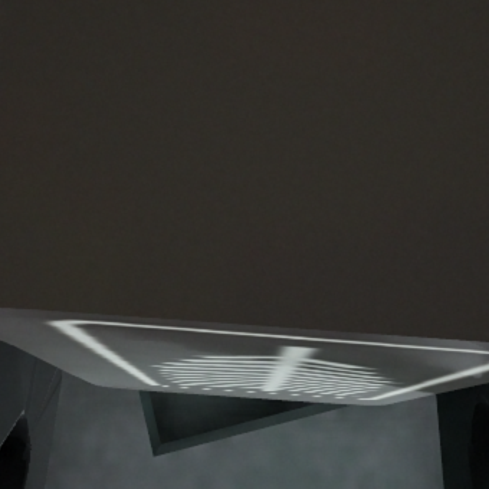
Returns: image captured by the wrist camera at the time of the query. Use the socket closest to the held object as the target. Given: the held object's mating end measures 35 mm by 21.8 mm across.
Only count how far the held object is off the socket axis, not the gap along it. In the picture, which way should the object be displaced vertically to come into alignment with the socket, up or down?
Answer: Down

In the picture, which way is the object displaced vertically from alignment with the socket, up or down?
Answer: Up

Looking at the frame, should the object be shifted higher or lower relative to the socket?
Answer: Lower

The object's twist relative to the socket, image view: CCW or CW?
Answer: CW

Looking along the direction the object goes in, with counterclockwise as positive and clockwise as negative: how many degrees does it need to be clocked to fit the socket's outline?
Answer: 18°

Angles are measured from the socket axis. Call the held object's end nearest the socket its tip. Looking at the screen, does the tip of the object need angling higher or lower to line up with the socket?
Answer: Higher

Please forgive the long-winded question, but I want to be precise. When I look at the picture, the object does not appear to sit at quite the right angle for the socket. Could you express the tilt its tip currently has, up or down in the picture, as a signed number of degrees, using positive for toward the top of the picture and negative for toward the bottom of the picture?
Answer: -6°

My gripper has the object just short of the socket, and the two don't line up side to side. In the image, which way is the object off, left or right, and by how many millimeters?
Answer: Left, 4 mm

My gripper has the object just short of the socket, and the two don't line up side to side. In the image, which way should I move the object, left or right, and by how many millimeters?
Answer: Right, 4 mm

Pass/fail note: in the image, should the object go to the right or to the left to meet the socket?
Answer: To the right
